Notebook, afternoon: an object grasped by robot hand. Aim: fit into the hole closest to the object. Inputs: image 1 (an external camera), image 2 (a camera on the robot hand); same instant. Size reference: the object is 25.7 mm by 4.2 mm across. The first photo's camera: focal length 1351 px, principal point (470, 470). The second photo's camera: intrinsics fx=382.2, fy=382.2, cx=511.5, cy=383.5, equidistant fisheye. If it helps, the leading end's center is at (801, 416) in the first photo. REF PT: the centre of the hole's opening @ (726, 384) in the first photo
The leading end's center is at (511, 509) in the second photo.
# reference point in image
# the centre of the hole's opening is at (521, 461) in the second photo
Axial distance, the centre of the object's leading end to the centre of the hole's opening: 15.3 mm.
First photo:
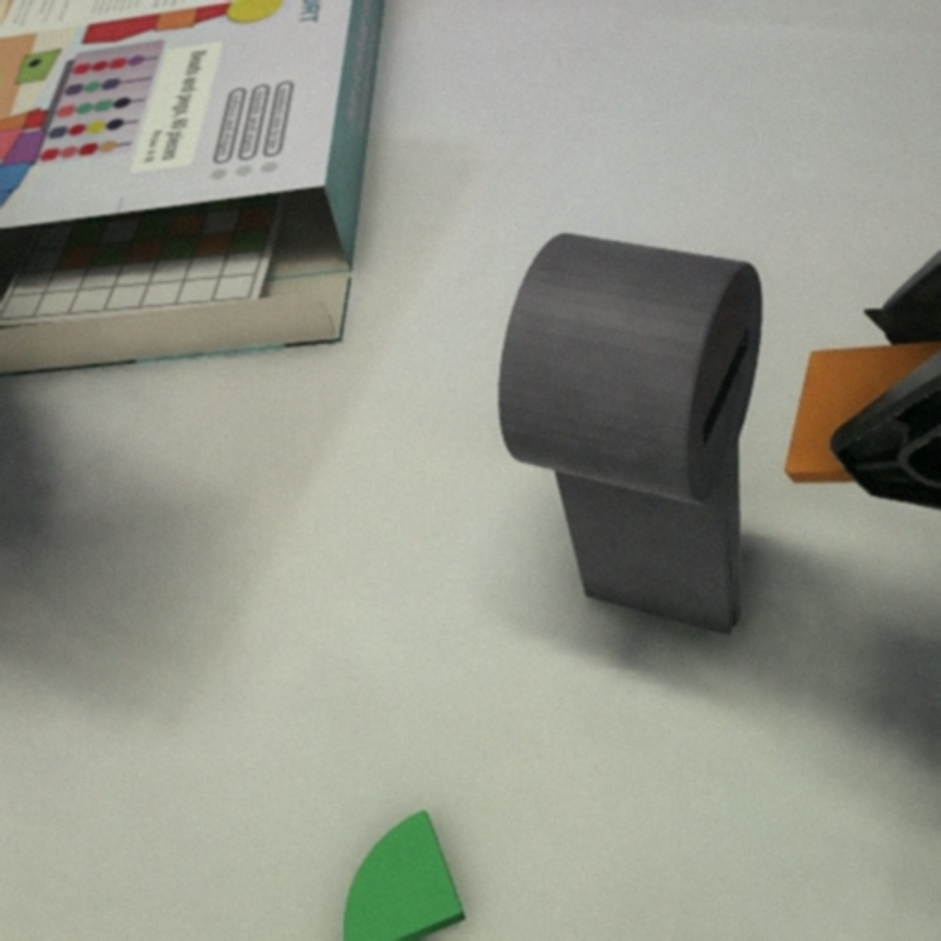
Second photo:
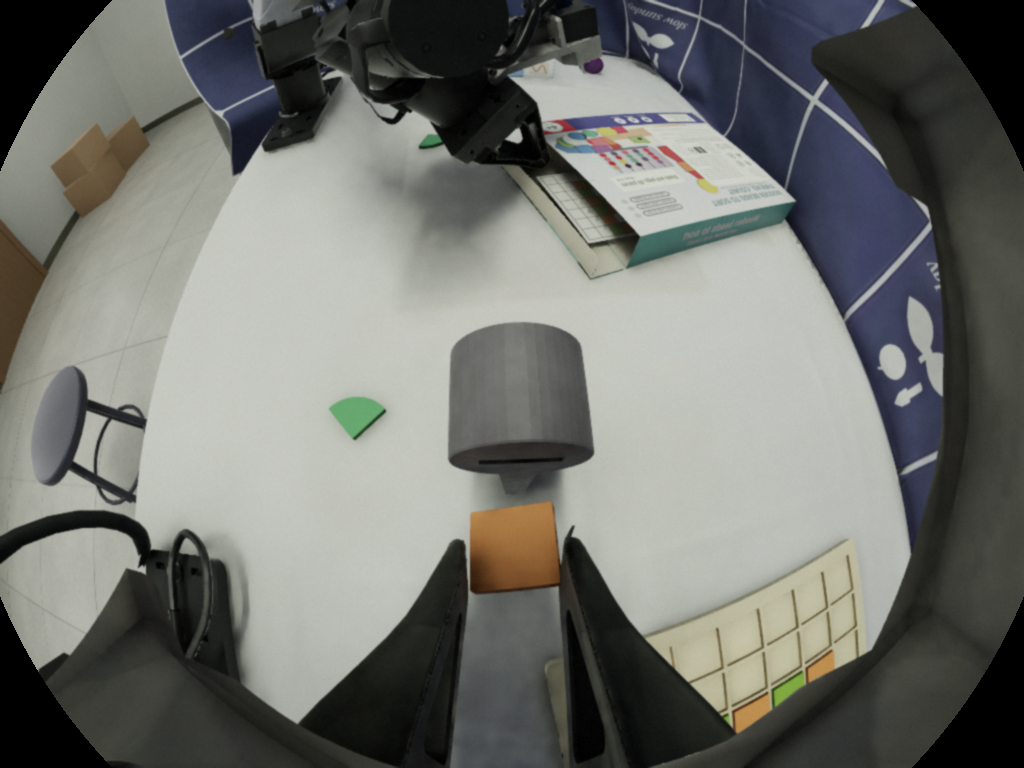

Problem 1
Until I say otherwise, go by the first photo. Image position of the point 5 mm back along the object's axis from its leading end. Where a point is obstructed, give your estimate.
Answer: (827, 415)

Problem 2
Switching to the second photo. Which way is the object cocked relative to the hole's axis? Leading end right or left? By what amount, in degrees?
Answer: Left, 0.8 deg

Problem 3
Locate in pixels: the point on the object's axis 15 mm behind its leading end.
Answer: (514, 555)

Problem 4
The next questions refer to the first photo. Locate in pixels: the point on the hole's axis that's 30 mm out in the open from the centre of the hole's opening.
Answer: (888, 417)

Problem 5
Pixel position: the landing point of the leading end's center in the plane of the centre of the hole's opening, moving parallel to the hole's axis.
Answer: (720, 399)

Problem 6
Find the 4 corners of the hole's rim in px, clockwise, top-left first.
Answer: (748, 324), (748, 345), (704, 447), (702, 427)

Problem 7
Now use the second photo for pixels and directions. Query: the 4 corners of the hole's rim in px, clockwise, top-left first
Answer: (477, 460), (565, 457), (562, 461), (478, 464)

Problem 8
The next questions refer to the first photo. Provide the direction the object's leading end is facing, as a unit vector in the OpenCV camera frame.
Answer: [-0.78, 0.02, 0.63]

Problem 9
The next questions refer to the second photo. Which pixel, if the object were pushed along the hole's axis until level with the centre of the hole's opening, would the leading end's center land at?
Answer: (509, 461)

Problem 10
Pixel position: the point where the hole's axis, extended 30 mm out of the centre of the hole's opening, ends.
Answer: (525, 556)

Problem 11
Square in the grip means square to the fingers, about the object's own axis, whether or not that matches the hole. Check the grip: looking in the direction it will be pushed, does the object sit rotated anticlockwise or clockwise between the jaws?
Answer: It sits rotated anticlockwise between the jaws.

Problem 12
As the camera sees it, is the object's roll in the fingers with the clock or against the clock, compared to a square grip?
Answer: against the clock

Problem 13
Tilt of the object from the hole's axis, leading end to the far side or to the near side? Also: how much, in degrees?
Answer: Far side, 20.2 deg

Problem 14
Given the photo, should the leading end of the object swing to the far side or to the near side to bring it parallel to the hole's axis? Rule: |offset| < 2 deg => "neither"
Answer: Near side

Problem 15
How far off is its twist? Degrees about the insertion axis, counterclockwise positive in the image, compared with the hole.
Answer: +14.3

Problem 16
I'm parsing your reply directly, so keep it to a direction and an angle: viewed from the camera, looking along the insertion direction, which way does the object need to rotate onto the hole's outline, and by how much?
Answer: clockwise 14.3°

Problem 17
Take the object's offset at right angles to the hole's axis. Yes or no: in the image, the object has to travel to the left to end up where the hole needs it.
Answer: No

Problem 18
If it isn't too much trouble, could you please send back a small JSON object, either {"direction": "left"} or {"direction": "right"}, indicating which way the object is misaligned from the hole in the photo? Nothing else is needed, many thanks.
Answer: {"direction": "left"}
